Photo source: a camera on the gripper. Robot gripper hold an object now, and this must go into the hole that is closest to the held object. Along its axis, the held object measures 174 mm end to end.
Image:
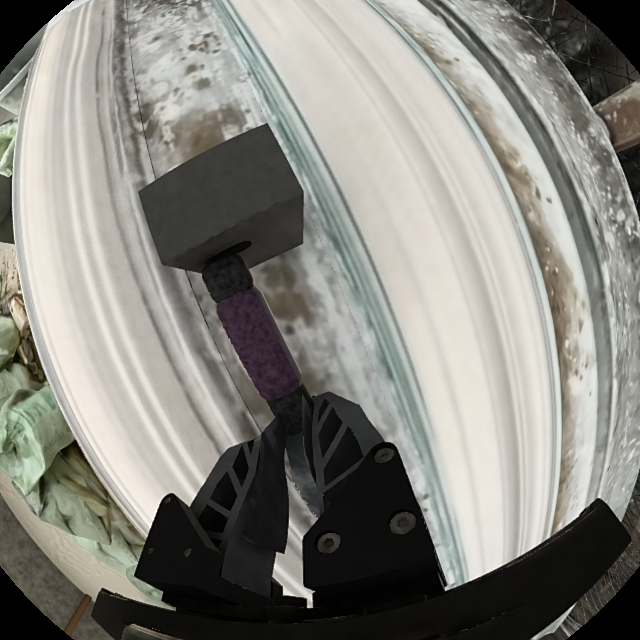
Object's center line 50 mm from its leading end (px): [272, 369]
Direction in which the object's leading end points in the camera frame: [-0.40, -0.89, -0.22]
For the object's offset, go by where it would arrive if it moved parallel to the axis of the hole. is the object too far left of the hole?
yes
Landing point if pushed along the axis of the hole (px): [218, 257]
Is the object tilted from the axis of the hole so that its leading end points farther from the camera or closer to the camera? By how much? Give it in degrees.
Closer, 7 degrees
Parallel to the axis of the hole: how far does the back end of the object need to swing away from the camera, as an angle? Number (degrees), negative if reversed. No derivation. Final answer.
-7
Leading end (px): [218, 259]
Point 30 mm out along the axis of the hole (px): [259, 321]
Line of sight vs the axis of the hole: 75 degrees
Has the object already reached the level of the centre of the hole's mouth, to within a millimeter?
Yes
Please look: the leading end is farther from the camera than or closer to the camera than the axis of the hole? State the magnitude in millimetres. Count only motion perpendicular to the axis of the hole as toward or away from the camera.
Closer, 2 mm
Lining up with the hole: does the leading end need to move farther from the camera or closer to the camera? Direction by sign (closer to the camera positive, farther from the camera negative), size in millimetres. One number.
-2
